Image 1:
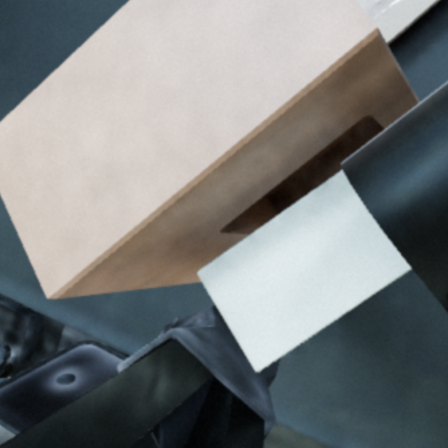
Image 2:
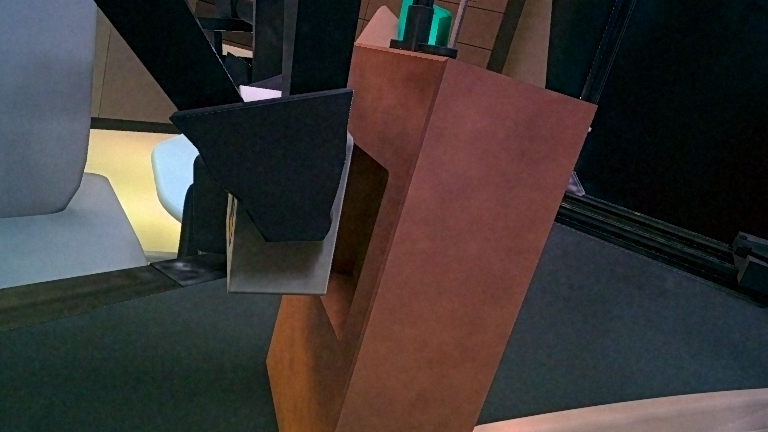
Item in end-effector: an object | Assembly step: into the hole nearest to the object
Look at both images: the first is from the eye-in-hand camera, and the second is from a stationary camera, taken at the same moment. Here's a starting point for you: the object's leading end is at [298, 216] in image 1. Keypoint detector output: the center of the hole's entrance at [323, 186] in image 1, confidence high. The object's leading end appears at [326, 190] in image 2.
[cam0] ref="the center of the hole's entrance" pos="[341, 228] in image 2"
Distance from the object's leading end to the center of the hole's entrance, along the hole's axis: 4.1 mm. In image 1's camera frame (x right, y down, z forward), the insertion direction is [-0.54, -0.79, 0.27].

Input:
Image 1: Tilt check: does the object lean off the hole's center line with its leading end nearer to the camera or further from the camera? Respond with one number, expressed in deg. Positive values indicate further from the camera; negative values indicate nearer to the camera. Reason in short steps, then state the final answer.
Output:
If it were straight, the object would be seen about 75° from end-on
It's seen about 81° from end-on
Its rear end leans 81 - 75 = 6° further from the camera, so its leading end points nearer to the camera
=> -6

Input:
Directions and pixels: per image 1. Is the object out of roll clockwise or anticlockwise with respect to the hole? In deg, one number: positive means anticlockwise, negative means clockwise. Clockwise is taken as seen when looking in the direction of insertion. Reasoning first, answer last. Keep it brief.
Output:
Across its leading end, its midline runs from [230, 264] to [369, 167]
Matched to the hole, that would run from [234, 263] to [367, 167]
So it's rolled about 6° clockwise
=> -6

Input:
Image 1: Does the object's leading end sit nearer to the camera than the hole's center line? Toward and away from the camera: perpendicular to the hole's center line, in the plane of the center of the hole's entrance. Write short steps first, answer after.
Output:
Image 1: leading end at [298, 216], hole at [323, 186]
Image 2: leading end at [326, 190], hole at [341, 228]
Let g be the gap along the axis, d the offset away from image 1's camera, and s the offset to the right in image 1
s ≈ -8.4 mm
In image 1 it looks 2.5 mm out along the axis: 0.96 g + 0.29 d + 0.01 s = 2.5
In image 2 it looks -8.5 mm across the axis (down is positive): 0.84 d + 0.54 s = -8.5
Solving: g = 4.1 mm, d = -4.7 mm
=> yes

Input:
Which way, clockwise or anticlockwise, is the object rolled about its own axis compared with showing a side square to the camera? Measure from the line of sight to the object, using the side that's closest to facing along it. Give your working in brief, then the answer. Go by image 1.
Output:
Across its leading end, its midline runs from [230, 264] to [369, 167]
Square to the camera, that would run from [225, 264] to [369, 170]
So it's rolled about 11° anticlockwise
=> anticlockwise
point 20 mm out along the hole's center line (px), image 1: [372, 259]
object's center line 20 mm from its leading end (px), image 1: [350, 295]
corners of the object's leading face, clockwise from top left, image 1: [192, 272], [358, 155], [377, 176], [257, 259]
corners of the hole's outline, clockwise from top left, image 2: [343, 133], [390, 172], [340, 344], [307, 268]
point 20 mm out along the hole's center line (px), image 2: [257, 214]
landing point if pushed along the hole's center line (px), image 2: [342, 193]
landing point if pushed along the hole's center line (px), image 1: [289, 201]
